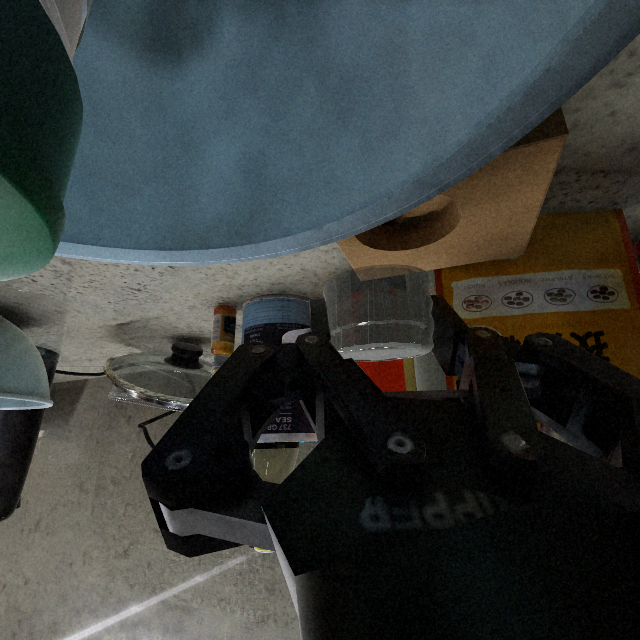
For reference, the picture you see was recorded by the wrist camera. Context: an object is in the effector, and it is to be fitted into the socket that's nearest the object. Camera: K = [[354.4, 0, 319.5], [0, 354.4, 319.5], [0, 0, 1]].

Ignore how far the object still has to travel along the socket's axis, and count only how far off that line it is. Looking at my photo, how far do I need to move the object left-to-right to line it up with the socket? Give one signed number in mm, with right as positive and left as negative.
+17 mm
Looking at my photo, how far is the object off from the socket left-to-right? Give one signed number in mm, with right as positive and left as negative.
-17 mm
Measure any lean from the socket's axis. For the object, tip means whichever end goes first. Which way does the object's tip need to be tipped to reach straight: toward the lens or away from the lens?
Away from the lens, by 5°.
